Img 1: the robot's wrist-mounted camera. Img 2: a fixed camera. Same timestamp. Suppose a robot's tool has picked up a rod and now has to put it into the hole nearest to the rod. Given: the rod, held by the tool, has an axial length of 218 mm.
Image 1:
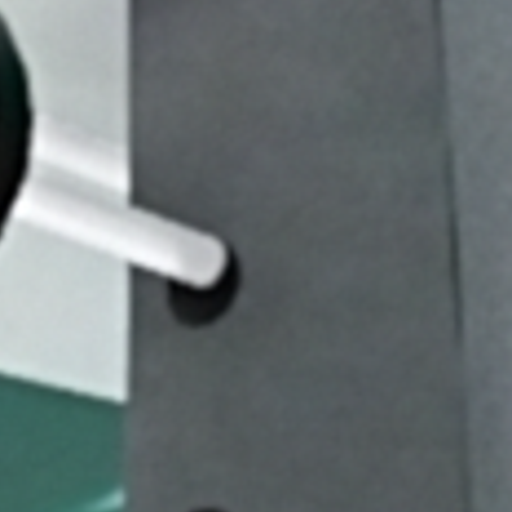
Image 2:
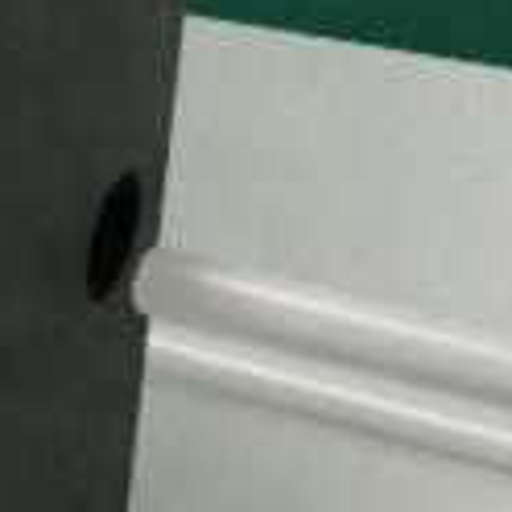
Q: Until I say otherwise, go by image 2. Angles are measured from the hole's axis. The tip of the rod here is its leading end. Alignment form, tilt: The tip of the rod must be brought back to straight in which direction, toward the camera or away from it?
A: The tip must be brought back 5° away from the camera.

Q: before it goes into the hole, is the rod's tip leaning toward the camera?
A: yes

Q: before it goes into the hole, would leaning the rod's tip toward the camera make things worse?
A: yes

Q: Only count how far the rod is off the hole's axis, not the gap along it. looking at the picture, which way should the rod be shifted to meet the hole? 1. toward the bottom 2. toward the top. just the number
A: 2

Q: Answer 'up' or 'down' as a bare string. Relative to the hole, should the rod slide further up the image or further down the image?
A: up

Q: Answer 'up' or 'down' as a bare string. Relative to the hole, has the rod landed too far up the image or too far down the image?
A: down

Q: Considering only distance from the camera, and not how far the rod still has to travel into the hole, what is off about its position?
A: It is too close to the camera
